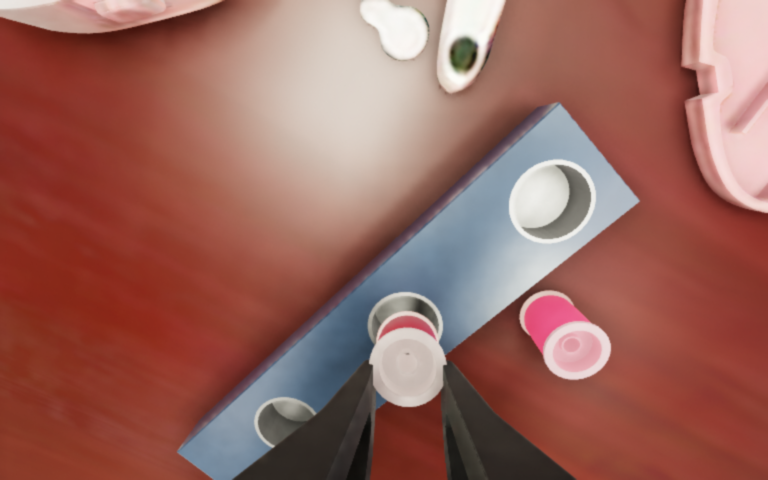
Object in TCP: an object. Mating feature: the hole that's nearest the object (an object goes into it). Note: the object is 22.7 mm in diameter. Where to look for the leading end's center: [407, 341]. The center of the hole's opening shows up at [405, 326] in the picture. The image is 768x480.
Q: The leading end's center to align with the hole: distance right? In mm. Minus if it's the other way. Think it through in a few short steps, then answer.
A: Leading end at [407, 341], hole at [405, 326]
Gap along the axis ≈ 5.6 mm
Pushed straight in, it lands at [407, 333]
Its miss has a component of 1.8 px right
Scale that way ≈ 2.64 px/mm
Offset = 1.8 / 2.64 = 0.7 mm
Answer: -0.7
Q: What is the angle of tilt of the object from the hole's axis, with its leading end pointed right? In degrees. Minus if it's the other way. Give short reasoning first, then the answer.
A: Leading end at [407, 341]
20 mm back along its center line: [407, 359]
If it were straight, that would be at [408, 376]
The difference has a component of 0.5 px left
At about 3.22 px/mm, that's 0.5 / 3.22 = 0.2 mm
Its tail end leans asin(0.2 / 20) = 1° that way, so its leading end points right
Answer: 1
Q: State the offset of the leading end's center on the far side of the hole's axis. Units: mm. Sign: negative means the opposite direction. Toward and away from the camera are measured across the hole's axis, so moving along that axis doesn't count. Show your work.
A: Leading end at [407, 341], hole at [405, 326]
Gap along the axis ≈ 5.6 mm
Pushed straight in, it lands at [407, 333]
Its miss has a component of 7.1 px farther from the camera
Scale that way ≈ 2.35 px/mm
Offset = 7.1 / 2.35 = 3.0 mm
Answer: 3.0
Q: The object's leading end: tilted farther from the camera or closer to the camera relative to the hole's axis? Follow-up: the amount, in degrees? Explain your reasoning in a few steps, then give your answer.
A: If it were straight, the object would be seen about 32° from end-on
It's seen about 15° from end-on
Its tail end leans 32 - 15 = 17° closer to the camera, so its leading end points farther from the camera
Answer: farther, 17°
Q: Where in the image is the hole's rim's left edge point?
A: [371, 327]
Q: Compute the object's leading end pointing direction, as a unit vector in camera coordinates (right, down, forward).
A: [0.06, 0.01, 1.00]
